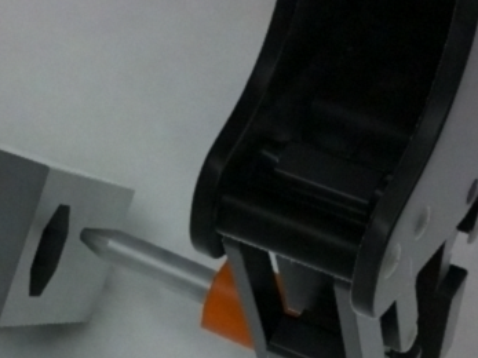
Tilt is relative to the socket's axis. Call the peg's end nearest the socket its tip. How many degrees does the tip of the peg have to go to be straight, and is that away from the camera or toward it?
4°, toward the camera
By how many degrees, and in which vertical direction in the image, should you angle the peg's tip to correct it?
4° down
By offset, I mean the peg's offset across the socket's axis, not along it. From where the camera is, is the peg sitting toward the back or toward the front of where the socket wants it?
back
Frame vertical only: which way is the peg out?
Toward the top
